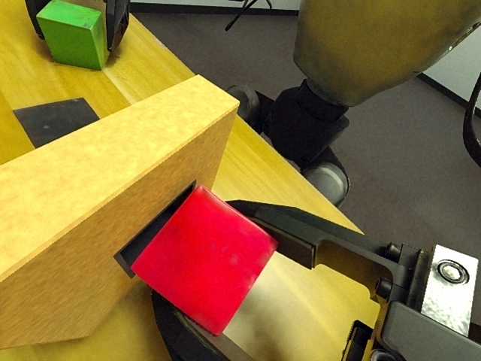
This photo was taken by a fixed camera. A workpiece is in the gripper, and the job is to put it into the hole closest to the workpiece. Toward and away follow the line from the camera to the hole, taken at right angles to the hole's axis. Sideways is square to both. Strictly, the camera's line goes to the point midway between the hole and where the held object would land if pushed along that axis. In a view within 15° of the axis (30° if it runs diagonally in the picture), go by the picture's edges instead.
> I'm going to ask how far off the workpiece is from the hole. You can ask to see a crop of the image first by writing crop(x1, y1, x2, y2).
crop(60, 120, 280, 340)
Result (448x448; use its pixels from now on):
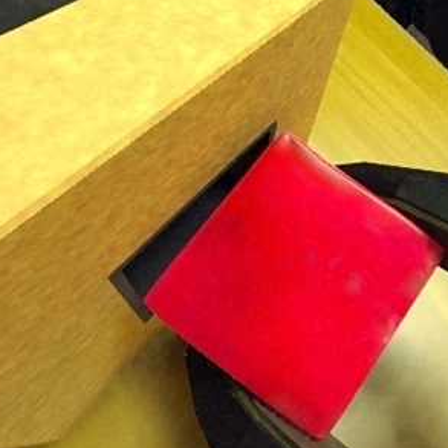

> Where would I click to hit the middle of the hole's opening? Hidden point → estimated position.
(209,225)

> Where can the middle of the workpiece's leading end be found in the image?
(233,209)

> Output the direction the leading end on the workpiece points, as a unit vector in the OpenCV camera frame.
[-0.79, -0.61, 0.01]

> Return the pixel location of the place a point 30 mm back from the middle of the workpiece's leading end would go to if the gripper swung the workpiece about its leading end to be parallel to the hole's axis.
(340,292)

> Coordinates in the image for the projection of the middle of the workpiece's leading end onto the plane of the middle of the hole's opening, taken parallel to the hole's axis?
(219,198)

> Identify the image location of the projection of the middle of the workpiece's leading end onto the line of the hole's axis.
(222,235)

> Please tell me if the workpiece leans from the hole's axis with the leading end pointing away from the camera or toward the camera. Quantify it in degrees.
Toward, 6.5 deg

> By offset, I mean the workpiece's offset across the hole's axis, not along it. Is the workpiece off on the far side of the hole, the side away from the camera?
No

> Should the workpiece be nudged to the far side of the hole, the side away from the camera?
Yes

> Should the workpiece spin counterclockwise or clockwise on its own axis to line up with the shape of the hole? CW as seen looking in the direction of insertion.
Clockwise

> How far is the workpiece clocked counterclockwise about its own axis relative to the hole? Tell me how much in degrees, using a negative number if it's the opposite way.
22.2

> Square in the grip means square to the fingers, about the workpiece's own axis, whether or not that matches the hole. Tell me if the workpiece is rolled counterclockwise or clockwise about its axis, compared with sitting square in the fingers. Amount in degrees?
Counterclockwise, 7.4 deg

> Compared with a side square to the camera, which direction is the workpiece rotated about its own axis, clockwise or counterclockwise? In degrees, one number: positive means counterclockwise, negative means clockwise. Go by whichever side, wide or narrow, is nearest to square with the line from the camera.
4.3
